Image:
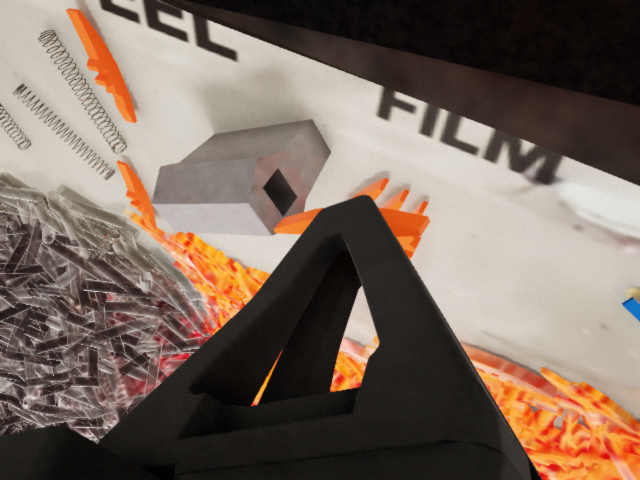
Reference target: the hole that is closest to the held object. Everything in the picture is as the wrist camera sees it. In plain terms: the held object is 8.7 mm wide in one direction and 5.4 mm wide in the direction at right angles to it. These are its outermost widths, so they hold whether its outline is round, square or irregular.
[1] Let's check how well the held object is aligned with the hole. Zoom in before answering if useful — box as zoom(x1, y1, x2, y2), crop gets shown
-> zoom(200, 130, 370, 300)
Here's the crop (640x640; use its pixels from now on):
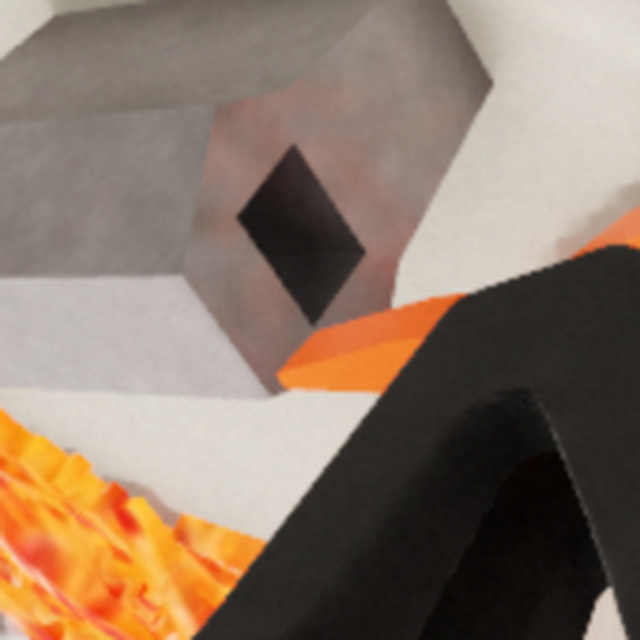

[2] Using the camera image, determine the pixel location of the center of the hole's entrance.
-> (303, 235)

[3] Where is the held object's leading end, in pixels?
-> (299, 358)

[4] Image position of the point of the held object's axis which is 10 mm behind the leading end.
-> (394, 360)

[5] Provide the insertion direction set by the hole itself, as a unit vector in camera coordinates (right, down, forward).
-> [-0.76, -0.04, 0.65]

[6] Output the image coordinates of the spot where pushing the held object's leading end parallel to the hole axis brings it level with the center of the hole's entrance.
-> (248, 356)

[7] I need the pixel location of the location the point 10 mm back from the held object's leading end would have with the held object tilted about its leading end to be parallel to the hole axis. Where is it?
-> (394, 361)

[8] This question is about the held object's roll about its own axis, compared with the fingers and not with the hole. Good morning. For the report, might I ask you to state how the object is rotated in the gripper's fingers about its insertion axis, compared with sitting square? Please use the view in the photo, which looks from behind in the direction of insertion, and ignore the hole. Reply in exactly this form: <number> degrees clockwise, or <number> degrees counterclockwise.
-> 12 degrees clockwise

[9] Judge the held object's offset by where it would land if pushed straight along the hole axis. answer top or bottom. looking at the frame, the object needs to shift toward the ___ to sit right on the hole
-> top

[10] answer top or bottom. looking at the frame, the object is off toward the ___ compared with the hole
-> bottom

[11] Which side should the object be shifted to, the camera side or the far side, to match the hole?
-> The far side, 6 mm.

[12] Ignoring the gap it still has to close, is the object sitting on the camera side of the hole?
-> Yes

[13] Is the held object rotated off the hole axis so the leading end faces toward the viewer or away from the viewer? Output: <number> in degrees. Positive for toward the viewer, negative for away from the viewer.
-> 0

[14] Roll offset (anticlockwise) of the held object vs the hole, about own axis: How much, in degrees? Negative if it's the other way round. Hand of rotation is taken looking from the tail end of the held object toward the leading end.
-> -8

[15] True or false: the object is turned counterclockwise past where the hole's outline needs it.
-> False

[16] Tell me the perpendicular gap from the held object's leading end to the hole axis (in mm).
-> 12 mm
